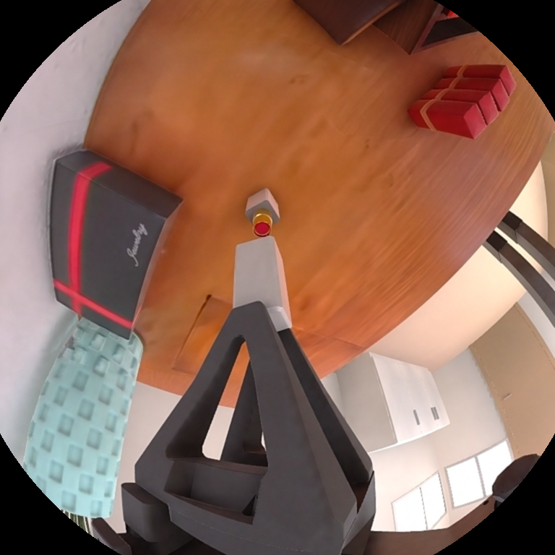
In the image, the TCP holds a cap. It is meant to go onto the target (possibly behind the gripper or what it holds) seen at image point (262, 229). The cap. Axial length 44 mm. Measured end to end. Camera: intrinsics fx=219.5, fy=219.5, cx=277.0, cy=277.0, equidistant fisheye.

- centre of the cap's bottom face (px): (259, 254)
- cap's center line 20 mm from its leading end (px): (261, 282)
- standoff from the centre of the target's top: 35.6 mm
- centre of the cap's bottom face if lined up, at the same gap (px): (261, 258)
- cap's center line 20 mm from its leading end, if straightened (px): (259, 276)
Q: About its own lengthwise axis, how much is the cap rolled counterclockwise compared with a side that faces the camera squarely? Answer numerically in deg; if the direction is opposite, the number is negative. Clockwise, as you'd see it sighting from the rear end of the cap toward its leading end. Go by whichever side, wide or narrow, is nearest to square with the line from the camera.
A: +16
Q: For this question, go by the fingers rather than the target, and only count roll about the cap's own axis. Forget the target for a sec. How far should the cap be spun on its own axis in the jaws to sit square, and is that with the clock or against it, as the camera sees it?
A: 13 degrees against the clock
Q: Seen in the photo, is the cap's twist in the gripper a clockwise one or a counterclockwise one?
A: It's a clockwise twist.
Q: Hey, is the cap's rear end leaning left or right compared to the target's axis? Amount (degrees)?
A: 3° right
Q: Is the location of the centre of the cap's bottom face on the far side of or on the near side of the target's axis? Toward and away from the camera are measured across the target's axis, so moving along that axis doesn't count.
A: near side
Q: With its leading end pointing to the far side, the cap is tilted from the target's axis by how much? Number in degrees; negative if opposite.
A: -11
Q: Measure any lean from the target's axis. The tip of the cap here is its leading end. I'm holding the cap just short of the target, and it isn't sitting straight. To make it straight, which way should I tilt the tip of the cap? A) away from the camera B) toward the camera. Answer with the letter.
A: A
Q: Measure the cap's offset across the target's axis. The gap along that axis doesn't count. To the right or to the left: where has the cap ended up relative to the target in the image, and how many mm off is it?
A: To the left, 1.1 mm
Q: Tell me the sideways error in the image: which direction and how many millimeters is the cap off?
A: Left, 1.1 mm
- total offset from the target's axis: 3.2 mm
